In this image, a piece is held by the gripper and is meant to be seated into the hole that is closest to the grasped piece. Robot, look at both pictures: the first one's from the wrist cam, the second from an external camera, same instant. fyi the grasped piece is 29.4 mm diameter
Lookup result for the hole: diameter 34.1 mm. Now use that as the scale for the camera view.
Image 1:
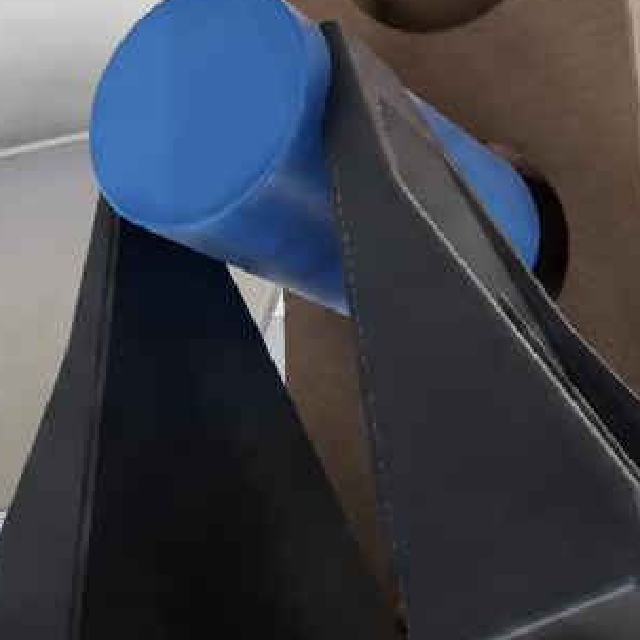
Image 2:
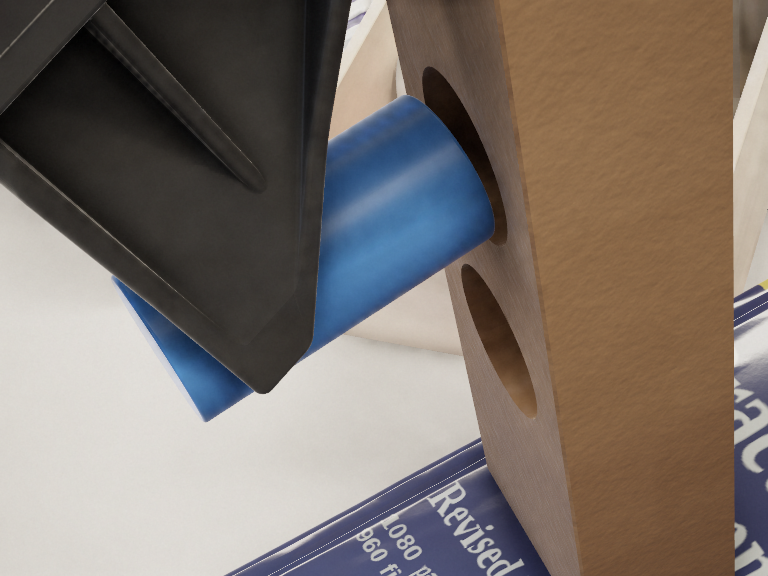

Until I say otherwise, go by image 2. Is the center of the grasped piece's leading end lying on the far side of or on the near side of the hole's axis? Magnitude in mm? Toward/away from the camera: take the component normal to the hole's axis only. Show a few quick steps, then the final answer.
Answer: Image 2: leading end at (447, 166), hole at (463, 157)
Image 1: leading end at (446, 245), hole at (454, 252)
Let g be the gap along the axis, d the offset away from image 2's camera, and s the offset downward in image 2
s ≈ 0.2 mm
In image 2 it looks 3.3 mm out along the axis: 0.98 g + 0.22 d = 3.3
In image 1 it looks -0.2 mm across the axis (down is positive): -1.0 d - 0.08 s = -0.2
Solving: g = 3.3 mm, d = 0.2 mm
Answer: Far side, 0.2 mm

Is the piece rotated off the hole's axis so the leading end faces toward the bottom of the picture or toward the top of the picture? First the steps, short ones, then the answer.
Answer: Leading end at (447, 166)
50 mm back along its center line: (205, 319)
If it were straight, that would be at (183, 279)
The difference has a component of 46.0 px toward the bottom of the picture
At about 5.89 px/mm, that's 46.0 / 5.89 = 7.8 mm
Its rear end leans asin(7.8 / 50) = 9° that way, so its leading end points toward the top of the picture
Answer: Up

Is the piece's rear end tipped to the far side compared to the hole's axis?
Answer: No

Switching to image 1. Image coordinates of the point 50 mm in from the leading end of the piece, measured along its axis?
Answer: (243, 129)

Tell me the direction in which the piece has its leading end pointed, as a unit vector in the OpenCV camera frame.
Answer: [0.47, 0.31, 0.83]

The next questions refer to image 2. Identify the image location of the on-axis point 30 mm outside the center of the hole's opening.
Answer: (307, 224)

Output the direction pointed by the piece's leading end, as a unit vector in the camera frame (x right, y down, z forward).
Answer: [0.82, -0.53, 0.19]

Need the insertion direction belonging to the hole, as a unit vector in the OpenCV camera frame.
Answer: [0.91, -0.40, 0.14]

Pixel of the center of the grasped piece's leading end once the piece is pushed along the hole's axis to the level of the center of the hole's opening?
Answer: (464, 158)

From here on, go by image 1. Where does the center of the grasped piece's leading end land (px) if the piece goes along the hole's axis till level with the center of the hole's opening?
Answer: (453, 250)

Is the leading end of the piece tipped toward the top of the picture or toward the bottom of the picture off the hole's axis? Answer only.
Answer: Down

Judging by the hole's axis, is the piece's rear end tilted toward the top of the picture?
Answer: Yes
